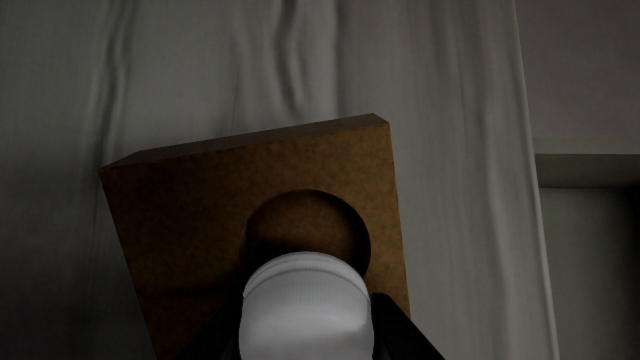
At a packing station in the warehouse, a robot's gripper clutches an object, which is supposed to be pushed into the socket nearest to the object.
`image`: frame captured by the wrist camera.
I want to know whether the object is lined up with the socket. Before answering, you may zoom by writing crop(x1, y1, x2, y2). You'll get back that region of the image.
crop(140, 80, 420, 360)
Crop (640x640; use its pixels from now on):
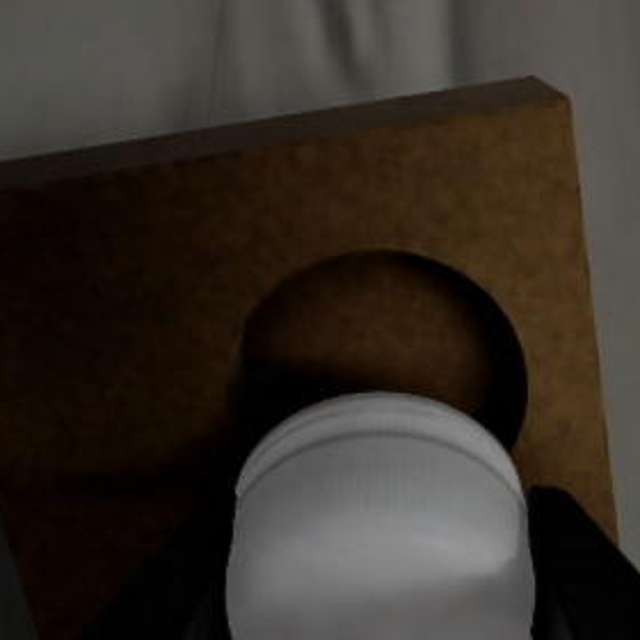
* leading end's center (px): (378, 510)
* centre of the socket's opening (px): (377, 394)
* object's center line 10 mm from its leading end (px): (378, 578)
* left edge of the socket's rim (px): (225, 393)
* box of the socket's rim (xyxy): [226, 250, 527, 526]
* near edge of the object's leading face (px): (380, 390)
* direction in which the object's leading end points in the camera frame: [-0.03, -0.41, 0.91]
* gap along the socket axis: 8.8 mm
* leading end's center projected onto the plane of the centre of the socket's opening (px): (379, 470)

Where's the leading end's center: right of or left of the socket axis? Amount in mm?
0.3 mm right

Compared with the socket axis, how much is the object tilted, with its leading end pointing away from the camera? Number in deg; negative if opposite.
-9

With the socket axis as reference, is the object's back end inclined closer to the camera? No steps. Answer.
no

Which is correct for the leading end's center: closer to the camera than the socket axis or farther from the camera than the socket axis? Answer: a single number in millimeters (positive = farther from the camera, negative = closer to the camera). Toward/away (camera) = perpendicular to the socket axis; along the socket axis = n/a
10.1
